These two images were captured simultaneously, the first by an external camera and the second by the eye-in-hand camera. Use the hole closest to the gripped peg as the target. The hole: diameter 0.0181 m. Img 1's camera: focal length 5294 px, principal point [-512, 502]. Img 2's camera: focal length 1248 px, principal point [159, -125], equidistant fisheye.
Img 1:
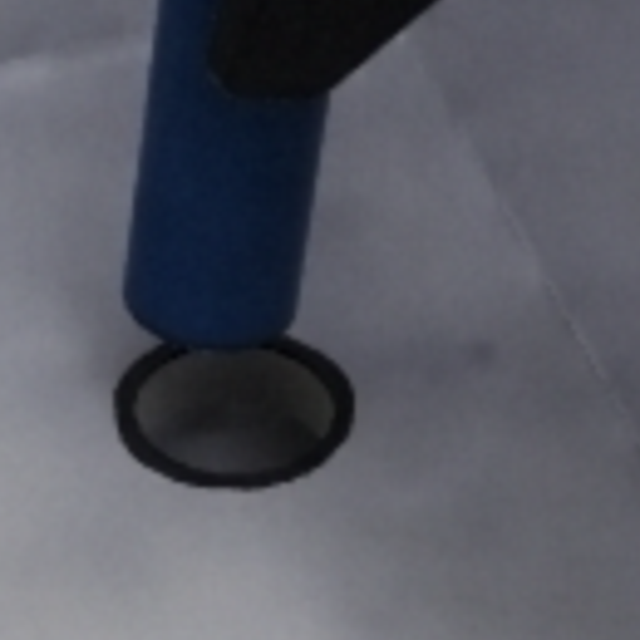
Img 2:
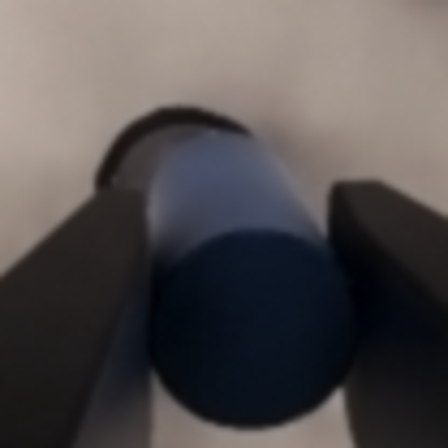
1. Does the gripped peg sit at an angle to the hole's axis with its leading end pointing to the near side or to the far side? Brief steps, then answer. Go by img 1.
Leading end at [209, 301]
20 mm back along its center line: [233, 125]
If it were straight, that would be at [212, 133]
The difference has a component of 8.5 px to the far side
At about 7.25 px/mm, that's 8.5 / 7.25 = 1.2 mm
Its rear end leans asin(1.2 / 20) = 3° that way, so its leading end points to the near side
=> near side
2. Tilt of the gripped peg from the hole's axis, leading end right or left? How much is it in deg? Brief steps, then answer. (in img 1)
Leading end at [209, 301]
20 mm back along its center line: [233, 125]
If it were straight, that would be at [212, 133]
The difference has a component of 20.9 px right
At about 11.37 px/mm, that's 20.9 / 11.37 = 1.8 mm
Its rear end leans asin(1.8 / 20) = 5° that way, so its leading end points left
=> left, 5°
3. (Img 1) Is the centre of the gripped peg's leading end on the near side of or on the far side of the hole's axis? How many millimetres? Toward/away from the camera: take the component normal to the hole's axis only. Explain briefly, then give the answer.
Leading end at [209, 301], hole at [234, 406]
Gap along the axis ≈ 10.2 mm
Pushed straight in, it lands at [207, 383]
Its miss has a component of 22.4 px to the far side
Scale that way ≈ 7.35 px/mm
Offset = 22.4 / 7.35 = 3.0 mm
=> far side, 3.0 mm
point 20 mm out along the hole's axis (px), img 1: [237, 243]
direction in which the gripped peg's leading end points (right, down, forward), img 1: [-0.02, 0.75, 0.66]
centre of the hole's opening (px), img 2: [186, 199]
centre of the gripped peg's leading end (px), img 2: [221, 200]
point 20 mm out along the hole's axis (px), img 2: [188, 217]
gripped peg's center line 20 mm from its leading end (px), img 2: [231, 243]
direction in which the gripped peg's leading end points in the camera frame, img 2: [0.00, 0.05, 1.00]
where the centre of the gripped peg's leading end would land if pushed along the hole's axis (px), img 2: [217, 192]
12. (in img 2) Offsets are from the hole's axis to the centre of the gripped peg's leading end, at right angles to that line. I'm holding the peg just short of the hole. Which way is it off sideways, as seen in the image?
Right.
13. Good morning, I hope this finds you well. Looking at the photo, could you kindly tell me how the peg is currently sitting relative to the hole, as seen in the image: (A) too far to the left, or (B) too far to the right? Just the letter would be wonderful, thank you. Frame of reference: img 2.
B
